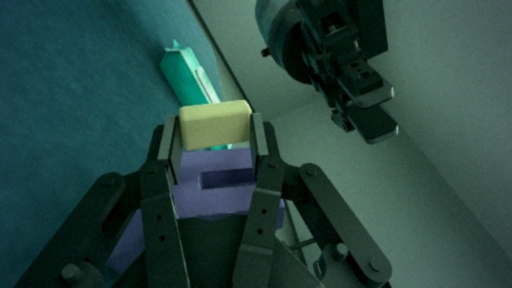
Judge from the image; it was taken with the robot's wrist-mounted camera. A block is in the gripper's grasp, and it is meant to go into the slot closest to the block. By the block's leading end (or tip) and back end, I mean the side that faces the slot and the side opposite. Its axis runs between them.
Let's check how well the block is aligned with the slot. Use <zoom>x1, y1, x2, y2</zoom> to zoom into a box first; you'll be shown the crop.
<zoom>150, 70, 310, 230</zoom>
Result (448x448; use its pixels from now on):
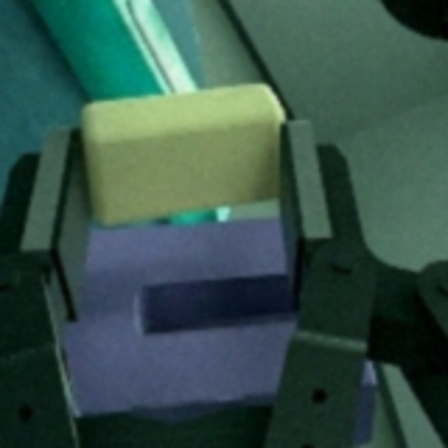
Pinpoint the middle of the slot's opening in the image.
[226, 302]
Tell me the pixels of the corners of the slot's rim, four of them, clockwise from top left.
[135, 286], [310, 271], [320, 318], [132, 335]
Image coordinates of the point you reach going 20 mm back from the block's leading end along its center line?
[180, 123]
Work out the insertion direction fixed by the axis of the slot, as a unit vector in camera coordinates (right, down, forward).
[0.00, 0.80, 0.60]
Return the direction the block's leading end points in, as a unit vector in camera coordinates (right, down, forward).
[-0.02, 0.82, 0.57]
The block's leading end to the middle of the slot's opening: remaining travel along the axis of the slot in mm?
28.4 mm
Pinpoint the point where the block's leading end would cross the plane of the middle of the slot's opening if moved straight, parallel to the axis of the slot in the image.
[196, 288]
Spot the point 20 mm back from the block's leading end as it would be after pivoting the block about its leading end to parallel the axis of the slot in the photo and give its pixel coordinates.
[178, 125]
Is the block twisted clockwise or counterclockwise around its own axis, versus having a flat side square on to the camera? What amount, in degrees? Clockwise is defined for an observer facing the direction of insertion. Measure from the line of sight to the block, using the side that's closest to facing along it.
Counterclockwise, 8°
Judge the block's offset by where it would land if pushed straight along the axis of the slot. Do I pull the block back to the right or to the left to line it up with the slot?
right
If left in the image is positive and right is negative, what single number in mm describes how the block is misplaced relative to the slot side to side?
+7.1 mm
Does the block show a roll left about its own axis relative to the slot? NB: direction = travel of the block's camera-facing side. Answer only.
No
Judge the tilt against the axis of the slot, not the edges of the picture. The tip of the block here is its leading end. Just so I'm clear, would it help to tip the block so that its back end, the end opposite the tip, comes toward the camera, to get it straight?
Yes
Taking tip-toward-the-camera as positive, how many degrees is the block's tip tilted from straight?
2 degrees
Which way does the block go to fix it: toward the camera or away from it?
Toward the camera, 6.2 mm.
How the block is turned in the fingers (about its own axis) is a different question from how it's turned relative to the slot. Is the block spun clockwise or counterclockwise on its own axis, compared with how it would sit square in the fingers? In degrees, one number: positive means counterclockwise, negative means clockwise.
11
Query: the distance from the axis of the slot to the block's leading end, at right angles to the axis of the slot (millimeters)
9.4 mm
